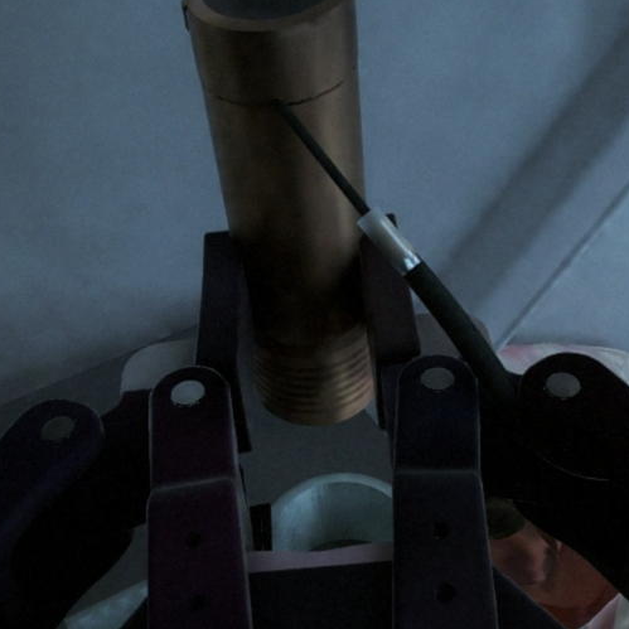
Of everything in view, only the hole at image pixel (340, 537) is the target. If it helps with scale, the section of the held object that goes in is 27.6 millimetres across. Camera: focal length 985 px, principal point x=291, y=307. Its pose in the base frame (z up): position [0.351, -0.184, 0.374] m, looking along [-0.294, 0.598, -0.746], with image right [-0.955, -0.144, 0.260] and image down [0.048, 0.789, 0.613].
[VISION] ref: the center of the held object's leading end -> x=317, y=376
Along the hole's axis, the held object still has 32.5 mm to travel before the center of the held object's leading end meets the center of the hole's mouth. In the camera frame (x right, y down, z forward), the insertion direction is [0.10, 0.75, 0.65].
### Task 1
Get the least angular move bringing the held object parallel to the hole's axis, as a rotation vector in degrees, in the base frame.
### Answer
[5, 1, -1]

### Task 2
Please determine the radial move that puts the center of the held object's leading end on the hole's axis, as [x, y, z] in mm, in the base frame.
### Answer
[2.8, 0.7, 18.3]

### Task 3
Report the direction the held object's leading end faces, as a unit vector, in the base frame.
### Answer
[-0.27, 0.96, -0.08]

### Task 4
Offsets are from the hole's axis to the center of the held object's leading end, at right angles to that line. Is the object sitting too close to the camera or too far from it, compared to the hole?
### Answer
Too far

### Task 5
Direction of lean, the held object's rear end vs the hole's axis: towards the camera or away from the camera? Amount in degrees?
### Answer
5 degrees towards

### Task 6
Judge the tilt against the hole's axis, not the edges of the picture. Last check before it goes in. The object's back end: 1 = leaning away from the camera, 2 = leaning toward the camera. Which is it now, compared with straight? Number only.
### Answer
2

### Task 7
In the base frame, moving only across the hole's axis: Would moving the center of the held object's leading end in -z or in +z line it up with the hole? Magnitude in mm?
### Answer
18.3 mm +z

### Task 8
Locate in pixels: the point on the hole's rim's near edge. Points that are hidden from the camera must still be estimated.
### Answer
x=348, y=599

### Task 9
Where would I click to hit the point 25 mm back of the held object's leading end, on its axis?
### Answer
x=307, y=295

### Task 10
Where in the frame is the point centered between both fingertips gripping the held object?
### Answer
x=302, y=264

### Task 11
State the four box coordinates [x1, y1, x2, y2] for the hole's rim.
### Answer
[270, 482, 411, 600]

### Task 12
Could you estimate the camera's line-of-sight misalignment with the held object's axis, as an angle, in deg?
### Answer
40

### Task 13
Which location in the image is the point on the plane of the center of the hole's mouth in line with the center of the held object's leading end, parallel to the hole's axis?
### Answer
x=329, y=473

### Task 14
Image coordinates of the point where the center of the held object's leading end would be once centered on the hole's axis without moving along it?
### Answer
x=328, y=441
